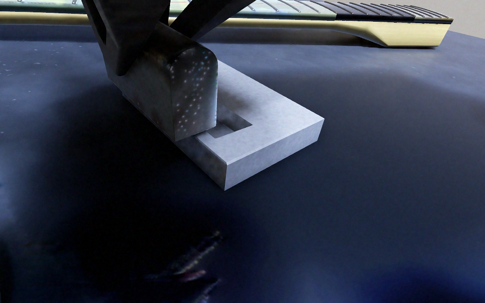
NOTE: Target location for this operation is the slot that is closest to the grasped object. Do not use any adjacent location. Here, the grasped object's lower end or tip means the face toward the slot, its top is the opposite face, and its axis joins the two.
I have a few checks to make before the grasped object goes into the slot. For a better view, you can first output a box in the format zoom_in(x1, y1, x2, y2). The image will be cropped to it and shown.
zoom_in(30, 0, 310, 280)
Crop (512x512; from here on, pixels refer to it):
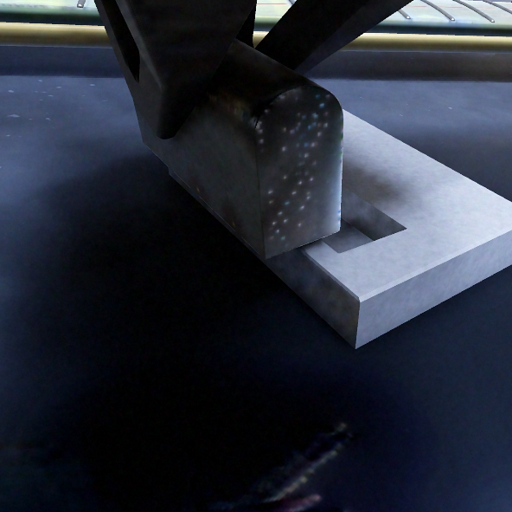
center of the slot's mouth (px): (298, 184)
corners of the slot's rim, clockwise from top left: (205, 147), (268, 134), (407, 228), (340, 255)
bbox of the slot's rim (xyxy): [205, 134, 407, 255]
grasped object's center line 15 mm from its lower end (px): (226, 128)
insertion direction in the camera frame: [-0.11, 0.79, 0.61]
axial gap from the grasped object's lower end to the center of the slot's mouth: 2.6 mm
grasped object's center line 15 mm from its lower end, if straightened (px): (229, 127)
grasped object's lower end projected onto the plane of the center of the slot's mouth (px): (234, 192)
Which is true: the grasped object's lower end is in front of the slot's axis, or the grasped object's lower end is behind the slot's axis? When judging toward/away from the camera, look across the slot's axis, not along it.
in front
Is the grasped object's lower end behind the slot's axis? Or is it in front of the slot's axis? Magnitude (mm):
4.7 mm in front
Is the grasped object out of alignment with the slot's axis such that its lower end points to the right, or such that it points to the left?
right
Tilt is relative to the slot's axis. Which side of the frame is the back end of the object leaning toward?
Left
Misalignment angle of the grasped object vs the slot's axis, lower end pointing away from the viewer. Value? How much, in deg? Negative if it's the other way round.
3
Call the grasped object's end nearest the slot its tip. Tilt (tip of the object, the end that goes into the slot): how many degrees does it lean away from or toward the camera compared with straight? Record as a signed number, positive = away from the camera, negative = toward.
3°
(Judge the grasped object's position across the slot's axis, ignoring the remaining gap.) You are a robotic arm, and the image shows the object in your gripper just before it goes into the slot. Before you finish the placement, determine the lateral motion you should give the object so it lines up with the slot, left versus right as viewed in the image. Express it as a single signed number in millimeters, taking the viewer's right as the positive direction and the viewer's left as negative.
+16.8 mm
